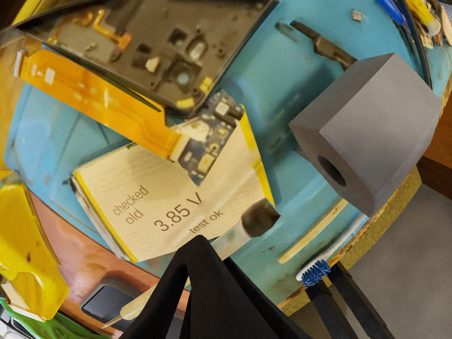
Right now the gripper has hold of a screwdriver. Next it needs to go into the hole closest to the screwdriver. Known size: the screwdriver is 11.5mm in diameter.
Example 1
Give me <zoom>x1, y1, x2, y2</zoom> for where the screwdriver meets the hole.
<zoom>200, 90, 400, 290</zoom>
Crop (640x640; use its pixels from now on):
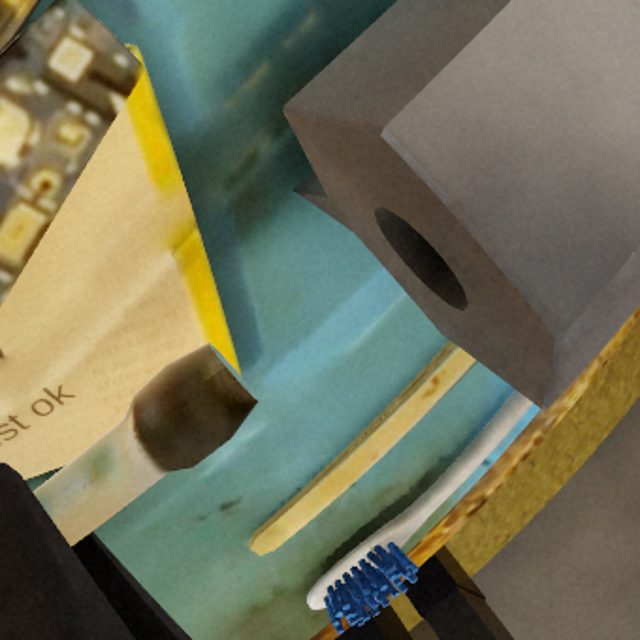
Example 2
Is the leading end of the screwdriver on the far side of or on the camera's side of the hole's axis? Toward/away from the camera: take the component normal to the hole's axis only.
Far side
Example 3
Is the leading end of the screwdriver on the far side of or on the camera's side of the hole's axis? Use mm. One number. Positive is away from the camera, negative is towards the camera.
2.8
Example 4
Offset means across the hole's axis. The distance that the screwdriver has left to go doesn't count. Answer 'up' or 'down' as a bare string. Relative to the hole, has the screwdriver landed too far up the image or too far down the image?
up
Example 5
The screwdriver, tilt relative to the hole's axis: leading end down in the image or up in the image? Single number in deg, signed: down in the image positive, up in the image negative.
0
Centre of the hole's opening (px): [420, 259]
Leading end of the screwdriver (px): [233, 371]
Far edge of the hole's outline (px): [409, 267]
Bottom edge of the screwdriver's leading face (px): [261, 403]
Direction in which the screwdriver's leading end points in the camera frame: [0.73, -0.67, -0.12]
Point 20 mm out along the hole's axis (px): [288, 381]
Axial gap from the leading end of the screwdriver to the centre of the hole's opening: 24.1 mm
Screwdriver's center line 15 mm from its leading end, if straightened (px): [136, 452]
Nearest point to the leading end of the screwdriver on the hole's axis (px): [260, 405]
